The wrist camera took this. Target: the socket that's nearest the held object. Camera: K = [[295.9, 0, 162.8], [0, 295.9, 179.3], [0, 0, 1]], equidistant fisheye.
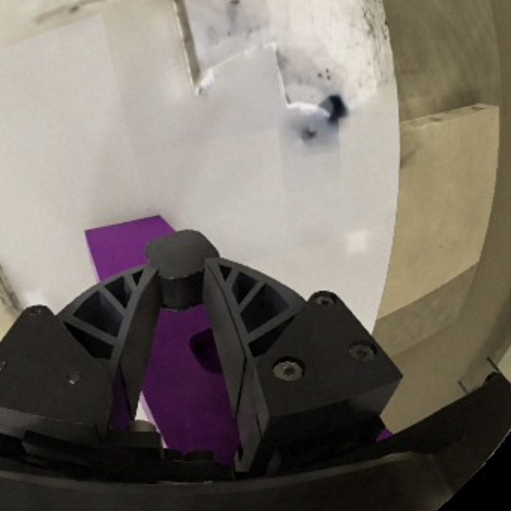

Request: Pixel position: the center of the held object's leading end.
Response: (182, 287)

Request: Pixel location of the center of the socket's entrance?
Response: (223, 346)

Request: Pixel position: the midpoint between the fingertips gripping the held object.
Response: (181, 267)

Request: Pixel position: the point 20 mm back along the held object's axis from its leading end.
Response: (181, 253)

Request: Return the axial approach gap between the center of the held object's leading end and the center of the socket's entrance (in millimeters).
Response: 27 mm

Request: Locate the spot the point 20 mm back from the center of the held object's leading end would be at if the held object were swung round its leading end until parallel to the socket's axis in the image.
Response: (180, 248)

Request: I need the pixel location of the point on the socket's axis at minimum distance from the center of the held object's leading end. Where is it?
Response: (226, 304)

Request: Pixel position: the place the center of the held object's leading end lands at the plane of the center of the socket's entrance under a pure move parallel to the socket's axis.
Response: (184, 328)

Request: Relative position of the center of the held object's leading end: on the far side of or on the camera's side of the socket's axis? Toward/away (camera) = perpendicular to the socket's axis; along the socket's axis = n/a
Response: far side

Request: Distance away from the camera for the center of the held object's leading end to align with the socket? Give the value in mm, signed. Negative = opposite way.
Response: -12

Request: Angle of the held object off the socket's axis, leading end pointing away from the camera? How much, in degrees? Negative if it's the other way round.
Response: +9

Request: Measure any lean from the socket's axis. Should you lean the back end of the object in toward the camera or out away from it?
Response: away

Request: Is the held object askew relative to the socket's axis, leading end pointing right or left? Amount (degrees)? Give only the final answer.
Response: left, 1°

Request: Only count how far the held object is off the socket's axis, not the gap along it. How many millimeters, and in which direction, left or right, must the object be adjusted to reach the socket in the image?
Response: 18 mm, right

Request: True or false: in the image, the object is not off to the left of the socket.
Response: False
